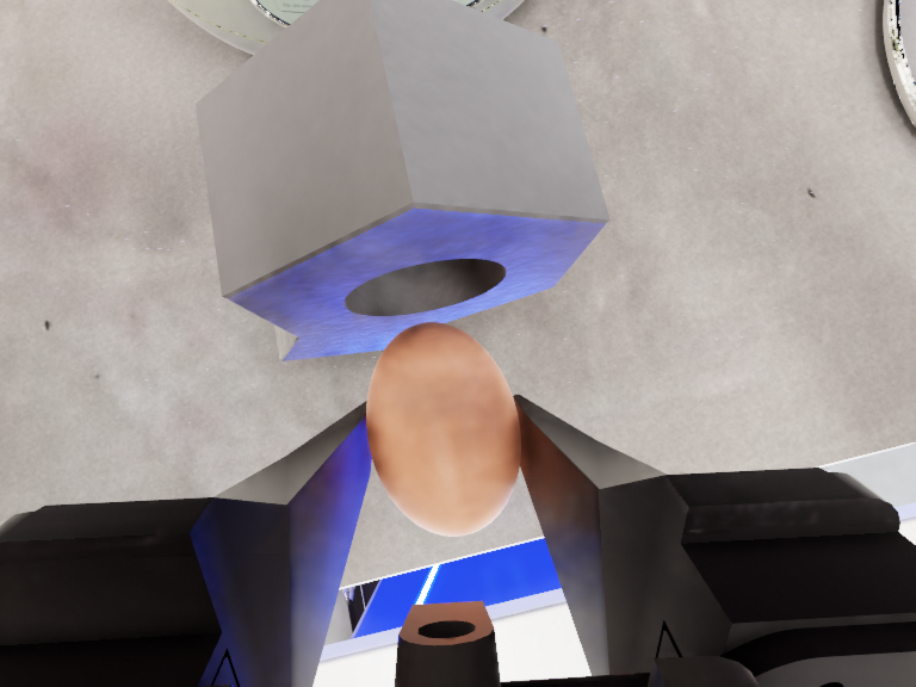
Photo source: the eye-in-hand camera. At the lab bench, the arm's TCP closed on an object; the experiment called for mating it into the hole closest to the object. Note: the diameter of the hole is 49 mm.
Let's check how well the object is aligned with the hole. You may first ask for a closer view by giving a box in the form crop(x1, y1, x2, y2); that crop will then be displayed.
crop(190, 180, 620, 610)
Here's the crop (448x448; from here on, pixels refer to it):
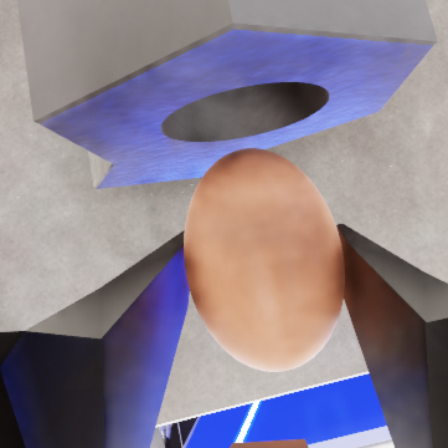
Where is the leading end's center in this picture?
[240, 149]
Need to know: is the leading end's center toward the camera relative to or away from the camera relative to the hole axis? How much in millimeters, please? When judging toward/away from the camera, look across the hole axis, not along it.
toward, 5.0 mm
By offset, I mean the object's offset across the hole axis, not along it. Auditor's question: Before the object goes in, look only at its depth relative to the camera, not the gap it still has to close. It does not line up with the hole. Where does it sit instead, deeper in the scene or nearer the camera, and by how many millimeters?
Nearer the camera, 5.0 mm
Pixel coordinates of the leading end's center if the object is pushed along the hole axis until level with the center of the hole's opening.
[233, 113]
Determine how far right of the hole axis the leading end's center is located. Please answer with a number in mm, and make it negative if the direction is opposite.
-3.6
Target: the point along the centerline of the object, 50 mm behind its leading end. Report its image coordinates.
[279, 325]
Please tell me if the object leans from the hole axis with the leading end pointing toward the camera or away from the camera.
toward
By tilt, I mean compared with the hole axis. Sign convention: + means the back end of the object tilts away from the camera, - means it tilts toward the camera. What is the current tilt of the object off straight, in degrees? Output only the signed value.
+11
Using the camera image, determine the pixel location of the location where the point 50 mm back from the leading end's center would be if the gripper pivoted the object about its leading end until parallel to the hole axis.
[279, 335]
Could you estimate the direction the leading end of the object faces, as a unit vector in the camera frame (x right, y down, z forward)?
[-0.21, -0.98, -0.03]
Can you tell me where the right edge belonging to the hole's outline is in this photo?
[328, 99]
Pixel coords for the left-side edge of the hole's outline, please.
[163, 133]
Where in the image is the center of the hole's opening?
[246, 116]
